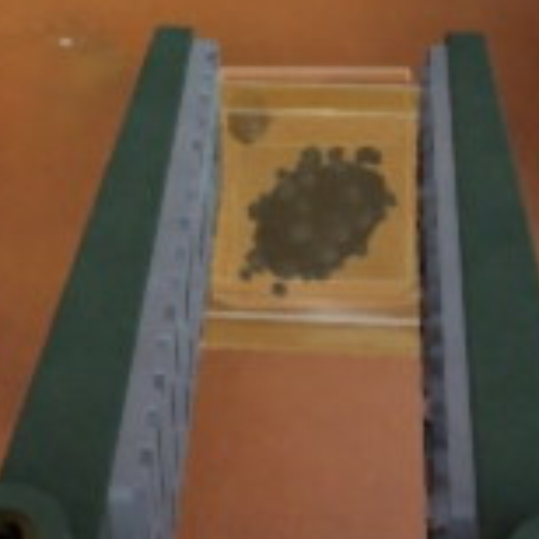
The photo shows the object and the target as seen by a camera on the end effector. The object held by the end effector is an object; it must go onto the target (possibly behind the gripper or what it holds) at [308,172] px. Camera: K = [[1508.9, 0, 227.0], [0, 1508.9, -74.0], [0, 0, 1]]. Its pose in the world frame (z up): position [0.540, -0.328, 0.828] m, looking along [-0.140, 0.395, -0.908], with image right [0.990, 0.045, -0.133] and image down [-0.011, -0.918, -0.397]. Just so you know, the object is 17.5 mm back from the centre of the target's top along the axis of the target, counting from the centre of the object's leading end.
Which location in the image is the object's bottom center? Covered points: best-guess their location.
(319, 228)
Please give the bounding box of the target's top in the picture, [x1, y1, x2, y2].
[199, 65, 413, 287]
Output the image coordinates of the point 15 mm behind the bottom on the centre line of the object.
(316, 198)
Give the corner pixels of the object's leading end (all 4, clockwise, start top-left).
(213, 108), (433, 114), (434, 359), (199, 348)
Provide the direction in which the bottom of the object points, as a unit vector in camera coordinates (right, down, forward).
[0.08, 0.42, 0.90]
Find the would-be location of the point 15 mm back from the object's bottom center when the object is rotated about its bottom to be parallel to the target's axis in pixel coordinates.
(309, 201)
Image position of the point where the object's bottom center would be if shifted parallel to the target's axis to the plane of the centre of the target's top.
(329, 255)
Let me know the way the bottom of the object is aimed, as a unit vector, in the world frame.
[-0.05, -0.03, -1.00]
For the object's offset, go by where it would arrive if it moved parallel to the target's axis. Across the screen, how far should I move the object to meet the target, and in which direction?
2.7 mm to the left
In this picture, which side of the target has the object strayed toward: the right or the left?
It has strayed toward the right.
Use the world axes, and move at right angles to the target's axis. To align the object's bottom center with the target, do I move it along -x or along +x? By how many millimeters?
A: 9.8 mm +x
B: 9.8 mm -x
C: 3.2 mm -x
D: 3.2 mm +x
C
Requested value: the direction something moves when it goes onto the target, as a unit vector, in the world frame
[0.00, 0.00, -1.00]
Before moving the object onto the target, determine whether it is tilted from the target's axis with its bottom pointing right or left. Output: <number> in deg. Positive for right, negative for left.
-3
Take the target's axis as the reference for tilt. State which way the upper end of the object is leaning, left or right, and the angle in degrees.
Right, 3 degrees
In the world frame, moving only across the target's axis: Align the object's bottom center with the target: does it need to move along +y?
yes
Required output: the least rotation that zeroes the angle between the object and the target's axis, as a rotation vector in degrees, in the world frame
[1, -3, 0]
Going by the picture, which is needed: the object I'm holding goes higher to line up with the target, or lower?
higher
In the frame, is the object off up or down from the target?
down
